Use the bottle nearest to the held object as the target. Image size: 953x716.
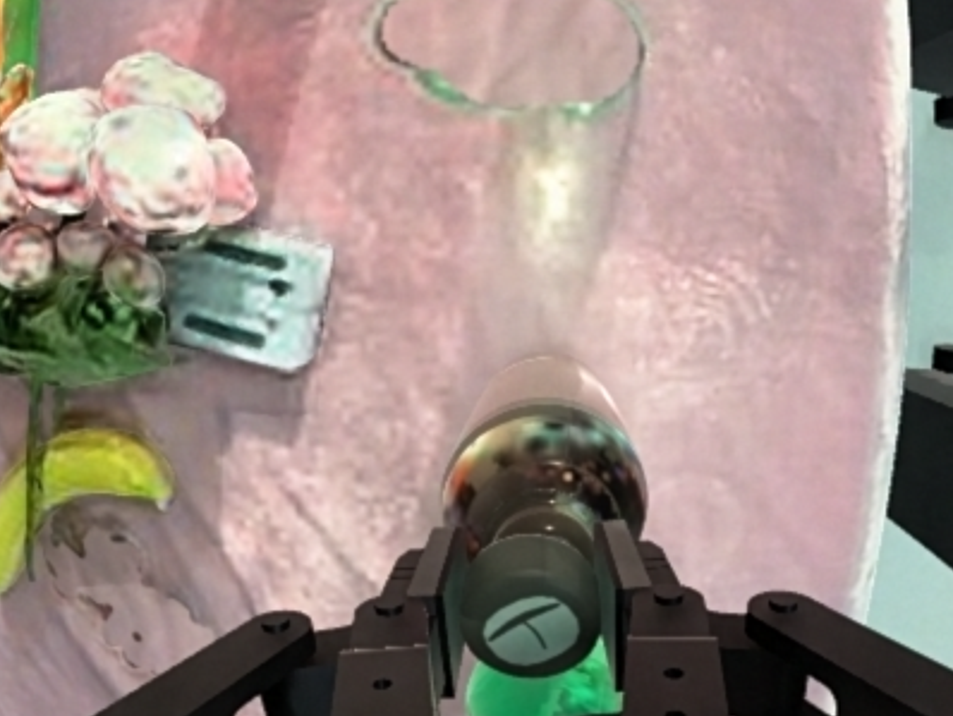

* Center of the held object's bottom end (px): (530, 587)
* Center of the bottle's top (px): (543, 573)
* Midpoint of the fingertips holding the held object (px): (530, 576)
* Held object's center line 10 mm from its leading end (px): (531, 615)
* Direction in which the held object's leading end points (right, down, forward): [-0.06, -0.38, 0.92]
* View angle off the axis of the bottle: 26.2°
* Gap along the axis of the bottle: 13 mm
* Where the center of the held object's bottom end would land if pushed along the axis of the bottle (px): (530, 562)
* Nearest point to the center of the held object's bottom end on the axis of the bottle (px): (544, 598)
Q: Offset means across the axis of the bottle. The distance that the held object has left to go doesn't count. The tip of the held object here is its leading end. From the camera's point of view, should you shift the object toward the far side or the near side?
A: The far side
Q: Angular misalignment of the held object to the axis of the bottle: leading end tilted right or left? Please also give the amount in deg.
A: 0.4° left
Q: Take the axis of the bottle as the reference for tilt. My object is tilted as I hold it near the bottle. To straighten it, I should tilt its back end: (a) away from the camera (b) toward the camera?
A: b
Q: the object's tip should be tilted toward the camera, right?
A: no
